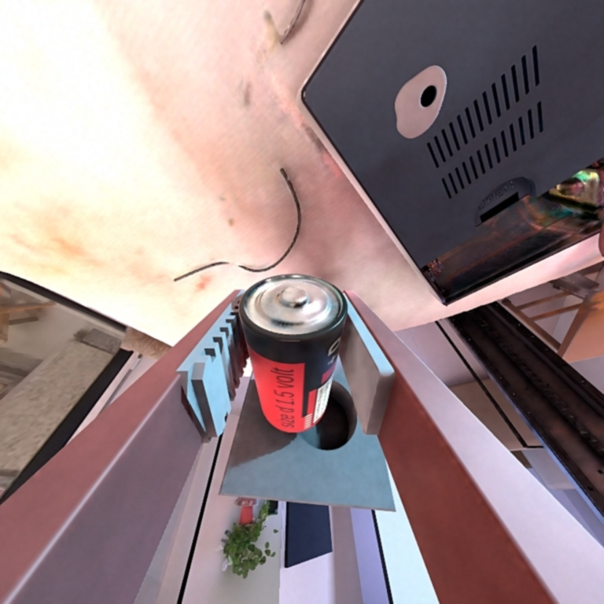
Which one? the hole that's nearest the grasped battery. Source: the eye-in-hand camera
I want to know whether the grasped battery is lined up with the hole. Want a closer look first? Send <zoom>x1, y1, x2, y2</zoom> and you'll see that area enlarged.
<zoom>180, 260, 440, 520</zoom>
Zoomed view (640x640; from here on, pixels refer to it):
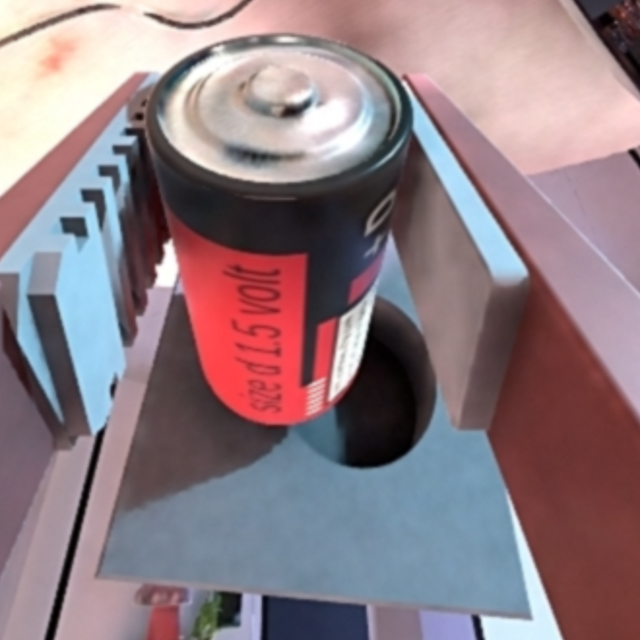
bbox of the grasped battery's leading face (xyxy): [199, 261, 362, 426]
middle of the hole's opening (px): x=355, y=368
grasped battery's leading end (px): x=281, y=332
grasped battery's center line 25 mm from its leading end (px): x=281, y=256
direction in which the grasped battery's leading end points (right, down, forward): [-0.02, 0.80, 0.60]
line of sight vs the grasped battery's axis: 26 deg
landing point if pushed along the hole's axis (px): x=282, y=349
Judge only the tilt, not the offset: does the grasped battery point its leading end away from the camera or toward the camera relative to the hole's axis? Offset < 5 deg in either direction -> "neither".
toward
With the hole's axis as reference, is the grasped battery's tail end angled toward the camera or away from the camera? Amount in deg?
6 deg away
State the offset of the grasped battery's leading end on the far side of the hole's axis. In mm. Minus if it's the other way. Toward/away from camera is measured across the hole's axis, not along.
1.5
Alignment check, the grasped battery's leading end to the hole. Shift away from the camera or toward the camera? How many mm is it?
1.5 mm toward
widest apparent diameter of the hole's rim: 181 px
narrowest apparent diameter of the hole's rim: 157 px
